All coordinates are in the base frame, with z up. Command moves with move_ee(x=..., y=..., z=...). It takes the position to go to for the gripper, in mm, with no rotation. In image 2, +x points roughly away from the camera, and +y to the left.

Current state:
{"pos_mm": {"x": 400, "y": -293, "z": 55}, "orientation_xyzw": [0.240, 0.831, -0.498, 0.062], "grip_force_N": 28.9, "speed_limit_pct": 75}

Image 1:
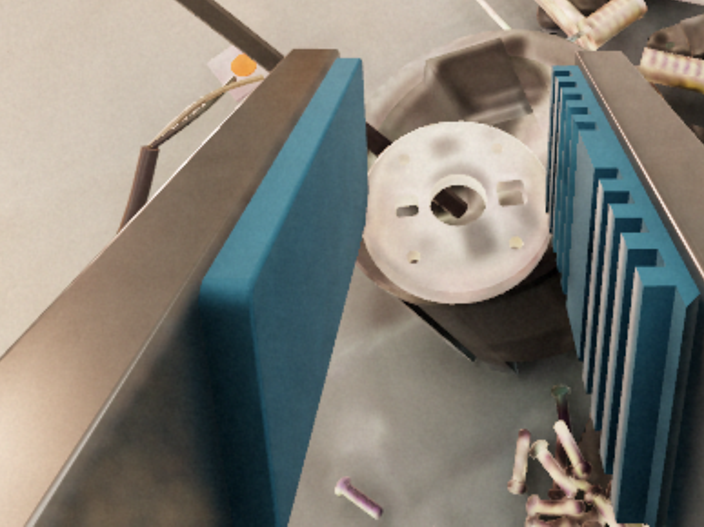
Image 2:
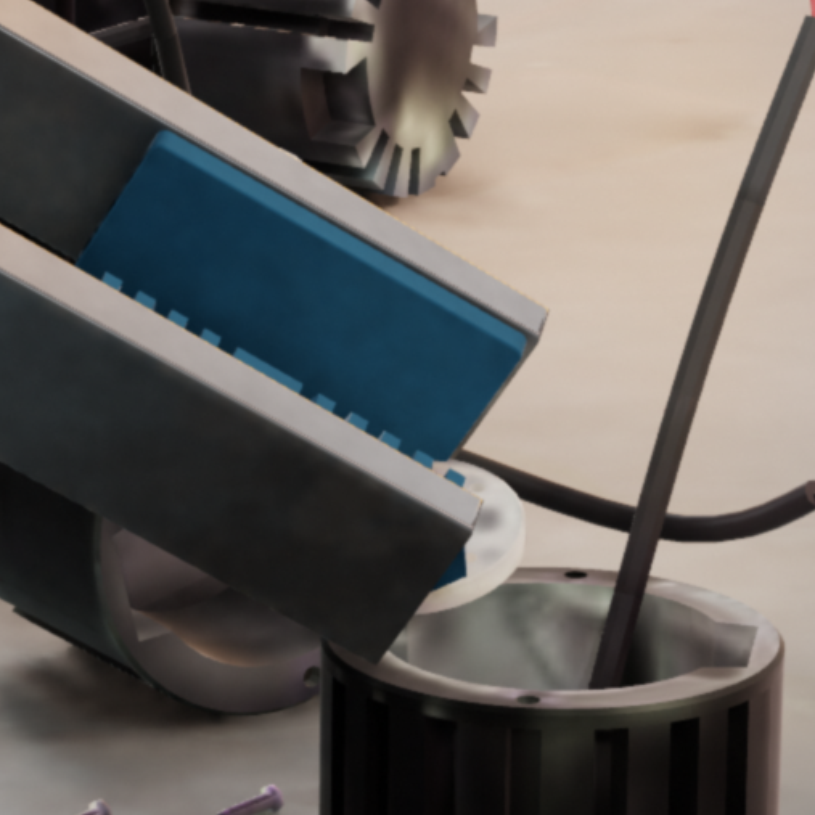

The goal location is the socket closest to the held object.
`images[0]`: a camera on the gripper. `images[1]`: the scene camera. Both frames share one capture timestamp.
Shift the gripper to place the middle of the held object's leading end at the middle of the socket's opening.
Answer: move_ee(x=395, y=-308, z=46)
